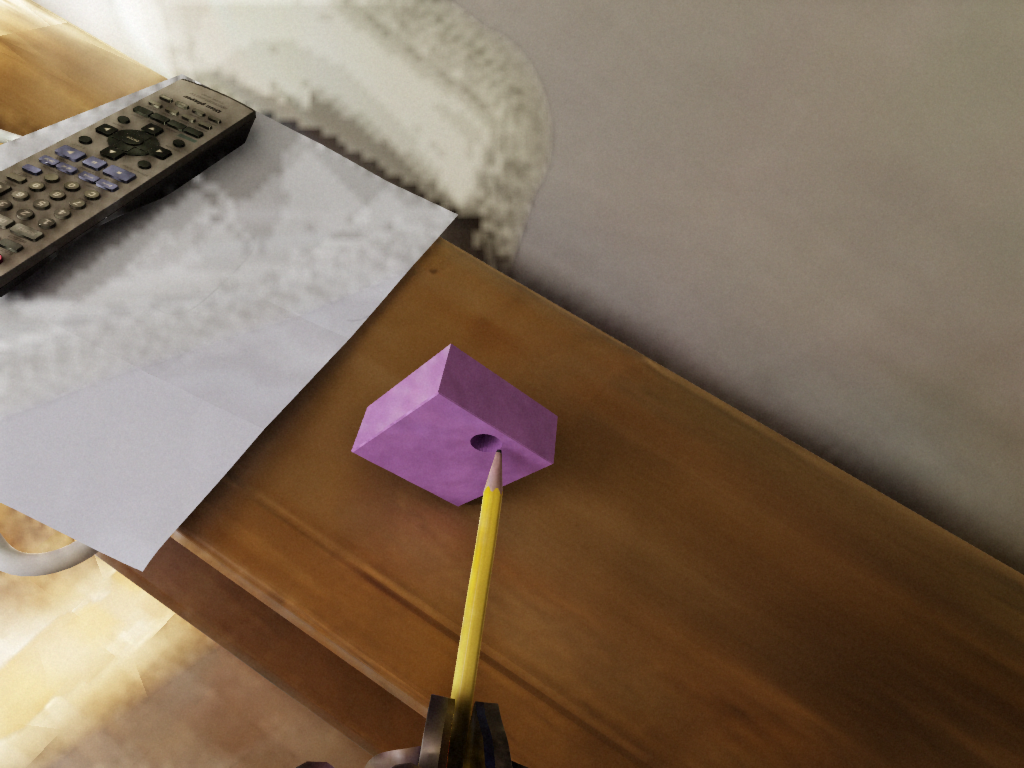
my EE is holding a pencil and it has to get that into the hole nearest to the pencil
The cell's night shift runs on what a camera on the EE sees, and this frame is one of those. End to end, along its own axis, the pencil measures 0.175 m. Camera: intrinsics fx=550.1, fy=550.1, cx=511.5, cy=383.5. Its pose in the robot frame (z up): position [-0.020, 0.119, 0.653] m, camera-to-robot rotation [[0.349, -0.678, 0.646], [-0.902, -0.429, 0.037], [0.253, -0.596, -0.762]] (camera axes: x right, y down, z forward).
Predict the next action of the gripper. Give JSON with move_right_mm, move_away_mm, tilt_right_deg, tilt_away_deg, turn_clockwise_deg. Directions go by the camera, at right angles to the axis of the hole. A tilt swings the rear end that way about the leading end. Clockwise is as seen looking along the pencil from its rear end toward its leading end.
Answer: {"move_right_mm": -5.3, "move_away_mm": -0.3, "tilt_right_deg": -1, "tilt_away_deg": -13, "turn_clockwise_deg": 0}
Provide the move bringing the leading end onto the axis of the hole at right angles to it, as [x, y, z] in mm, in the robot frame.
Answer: [-1.3, 5.2, -0.4]
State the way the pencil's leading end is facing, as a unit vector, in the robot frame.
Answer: [0.94, 0.27, 0.22]
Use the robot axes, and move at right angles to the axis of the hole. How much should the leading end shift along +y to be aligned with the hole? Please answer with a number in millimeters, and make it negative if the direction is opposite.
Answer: 5.2
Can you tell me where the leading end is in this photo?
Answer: (499, 449)
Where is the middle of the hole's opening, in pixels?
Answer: (486, 443)
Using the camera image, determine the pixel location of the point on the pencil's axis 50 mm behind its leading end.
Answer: (477, 588)
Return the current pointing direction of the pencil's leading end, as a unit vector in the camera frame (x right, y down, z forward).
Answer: [0.14, -0.88, 0.45]
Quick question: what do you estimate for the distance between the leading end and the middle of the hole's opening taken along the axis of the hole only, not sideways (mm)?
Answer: 1.4 mm
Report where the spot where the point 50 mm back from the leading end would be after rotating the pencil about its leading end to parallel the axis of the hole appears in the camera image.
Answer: (477, 580)
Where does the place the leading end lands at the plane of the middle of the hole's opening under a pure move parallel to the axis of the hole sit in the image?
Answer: (499, 446)
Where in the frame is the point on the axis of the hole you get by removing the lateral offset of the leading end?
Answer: (485, 446)
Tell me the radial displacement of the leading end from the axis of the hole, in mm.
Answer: 5.3 mm
